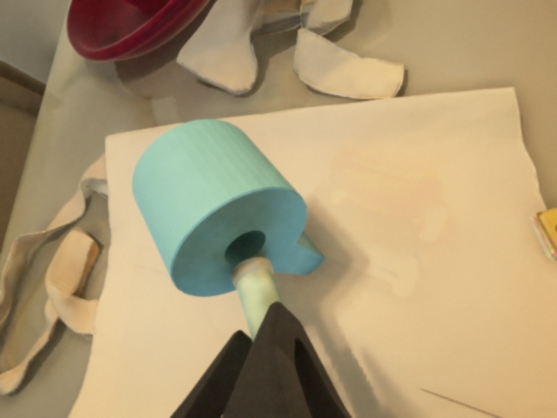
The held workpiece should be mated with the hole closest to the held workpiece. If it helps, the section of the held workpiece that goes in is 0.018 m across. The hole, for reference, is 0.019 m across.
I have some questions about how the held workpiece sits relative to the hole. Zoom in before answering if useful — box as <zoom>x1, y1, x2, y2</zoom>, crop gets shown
<zoom>210, 230, 330, 350</zoom>
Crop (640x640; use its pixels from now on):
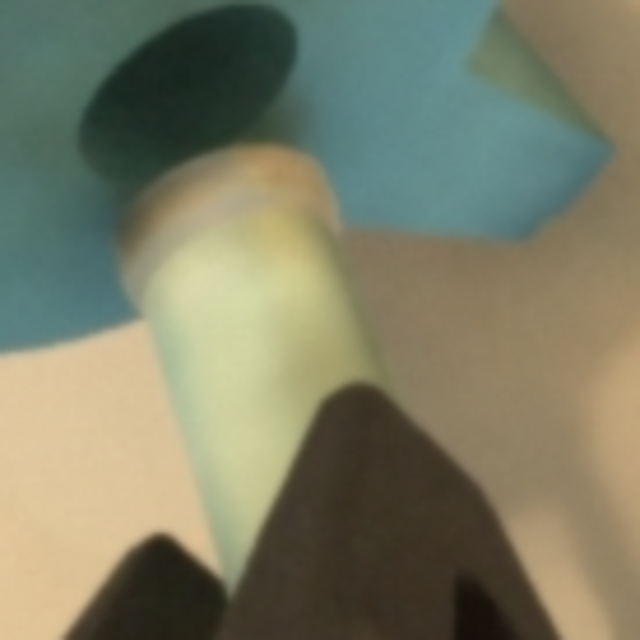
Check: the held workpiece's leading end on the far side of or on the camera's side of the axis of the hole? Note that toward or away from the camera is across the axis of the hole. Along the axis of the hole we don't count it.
Far side
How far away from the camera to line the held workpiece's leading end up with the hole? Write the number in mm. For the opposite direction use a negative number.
-12.5
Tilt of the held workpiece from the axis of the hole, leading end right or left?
Right
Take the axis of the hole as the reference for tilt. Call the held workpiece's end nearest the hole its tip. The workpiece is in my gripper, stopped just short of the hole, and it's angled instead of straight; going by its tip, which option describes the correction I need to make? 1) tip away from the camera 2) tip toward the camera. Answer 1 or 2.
2
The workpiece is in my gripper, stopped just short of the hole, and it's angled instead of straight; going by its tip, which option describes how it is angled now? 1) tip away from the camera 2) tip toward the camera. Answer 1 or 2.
1
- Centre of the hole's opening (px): (190, 94)
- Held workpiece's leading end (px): (217, 207)
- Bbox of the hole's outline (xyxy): [77, 3, 298, 180]
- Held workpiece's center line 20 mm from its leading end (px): (293, 428)
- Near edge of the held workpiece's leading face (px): (183, 154)
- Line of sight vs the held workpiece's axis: 58 deg
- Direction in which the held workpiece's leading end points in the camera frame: [-0.33, -0.70, 0.63]
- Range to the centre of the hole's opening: 13.9 cm
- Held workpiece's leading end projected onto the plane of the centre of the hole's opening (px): (202, 183)
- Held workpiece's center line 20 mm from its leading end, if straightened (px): (345, 407)
